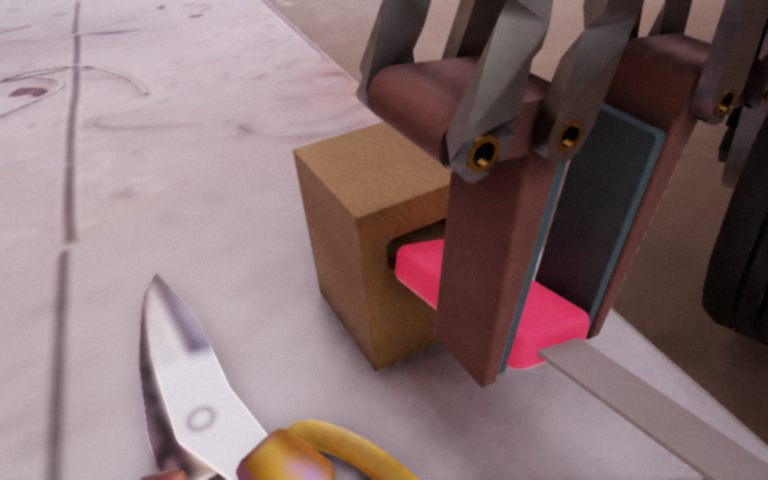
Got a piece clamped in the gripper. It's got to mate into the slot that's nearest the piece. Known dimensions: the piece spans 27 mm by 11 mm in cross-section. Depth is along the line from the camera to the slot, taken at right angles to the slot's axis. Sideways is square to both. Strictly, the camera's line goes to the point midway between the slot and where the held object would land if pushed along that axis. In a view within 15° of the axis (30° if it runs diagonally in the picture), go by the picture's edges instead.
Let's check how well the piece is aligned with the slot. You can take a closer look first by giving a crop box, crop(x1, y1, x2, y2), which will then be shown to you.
crop(290, 90, 680, 480)
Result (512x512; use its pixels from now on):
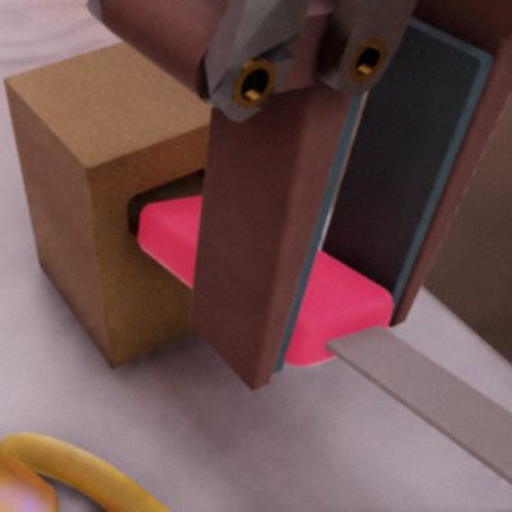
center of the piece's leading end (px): x=177, y=215
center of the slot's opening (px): x=178, y=198
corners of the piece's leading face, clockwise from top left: x=138, y=202, x=219, y=190, x=213, y=226, x=134, y=241
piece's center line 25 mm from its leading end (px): x=241, y=259
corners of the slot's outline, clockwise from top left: x=125, y=198, x=226, y=159, x=226, y=199, x=129, y=239
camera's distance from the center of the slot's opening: 18.6 cm
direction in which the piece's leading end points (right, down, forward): [-0.51, -0.37, 0.78]
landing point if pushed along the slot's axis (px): x=174, y=212
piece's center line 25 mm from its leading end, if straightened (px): x=236, y=273
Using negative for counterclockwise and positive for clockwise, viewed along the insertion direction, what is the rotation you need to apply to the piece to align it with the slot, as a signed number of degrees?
-15°
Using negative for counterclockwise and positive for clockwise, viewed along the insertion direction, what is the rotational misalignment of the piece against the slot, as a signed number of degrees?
+15°
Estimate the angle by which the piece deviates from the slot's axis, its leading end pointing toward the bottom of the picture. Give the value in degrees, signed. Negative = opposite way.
7
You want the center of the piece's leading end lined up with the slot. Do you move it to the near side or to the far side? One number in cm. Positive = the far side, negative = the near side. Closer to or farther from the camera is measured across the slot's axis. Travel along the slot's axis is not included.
-0.23
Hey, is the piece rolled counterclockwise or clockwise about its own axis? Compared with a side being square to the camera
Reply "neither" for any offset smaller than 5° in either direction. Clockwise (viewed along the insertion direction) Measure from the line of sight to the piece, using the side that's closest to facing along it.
counterclockwise
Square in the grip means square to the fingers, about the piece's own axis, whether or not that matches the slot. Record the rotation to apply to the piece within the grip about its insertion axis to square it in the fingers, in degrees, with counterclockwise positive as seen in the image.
+6°
